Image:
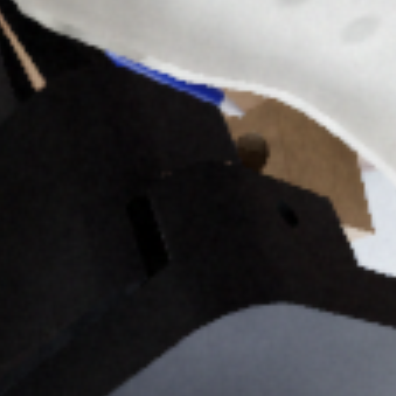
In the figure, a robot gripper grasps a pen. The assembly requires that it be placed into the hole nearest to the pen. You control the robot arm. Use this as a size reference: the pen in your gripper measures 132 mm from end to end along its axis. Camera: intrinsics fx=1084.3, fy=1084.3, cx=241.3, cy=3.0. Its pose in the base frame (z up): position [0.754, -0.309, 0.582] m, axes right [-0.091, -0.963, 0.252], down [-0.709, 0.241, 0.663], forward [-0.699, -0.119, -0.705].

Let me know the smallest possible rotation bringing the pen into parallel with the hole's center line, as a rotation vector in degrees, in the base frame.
[9, -12, -3]

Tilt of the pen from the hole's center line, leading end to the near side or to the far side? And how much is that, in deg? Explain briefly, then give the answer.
If it were straight, the pen would be seen about 35° from end-on
It's seen about 49° from end-on
Its rear end leans 49 - 35 = 14° to the far side, so its leading end points to the near side
Final answer: 14 degrees to the near side

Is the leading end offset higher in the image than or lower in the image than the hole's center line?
Higher

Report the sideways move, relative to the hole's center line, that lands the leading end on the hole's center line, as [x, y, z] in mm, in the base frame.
[-5.4, 7.7, 0.5]

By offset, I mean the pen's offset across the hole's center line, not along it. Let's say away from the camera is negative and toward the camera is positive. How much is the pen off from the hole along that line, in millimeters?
+5.6 mm

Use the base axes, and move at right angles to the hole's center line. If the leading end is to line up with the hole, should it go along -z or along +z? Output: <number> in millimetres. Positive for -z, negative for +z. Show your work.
Move toward the bottom of the picture ≈ 7.5 mm, along [-0.56, 0.55, 0.62]
Move to the far side ≈ 5.6 mm, along [-0.21, 0.63, -0.75]
z: 7.5 × 0.62 + 5.6 × -0.75 = 0.5 mm
Final answer: -0.5

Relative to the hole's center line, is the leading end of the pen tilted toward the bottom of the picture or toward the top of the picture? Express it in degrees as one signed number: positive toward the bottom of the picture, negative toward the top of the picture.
7

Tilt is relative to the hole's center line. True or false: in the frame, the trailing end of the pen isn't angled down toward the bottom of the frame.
True
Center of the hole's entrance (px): [249, 154]
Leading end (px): [241, 114]
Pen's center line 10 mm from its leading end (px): [208, 95]
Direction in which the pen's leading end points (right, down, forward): [0.67, 0.43, 0.61]
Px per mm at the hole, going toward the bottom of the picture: 4.6
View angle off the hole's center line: 34 degrees
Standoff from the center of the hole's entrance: 15.6 mm
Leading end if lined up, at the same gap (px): [209, 141]
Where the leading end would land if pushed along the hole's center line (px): [280, 128]
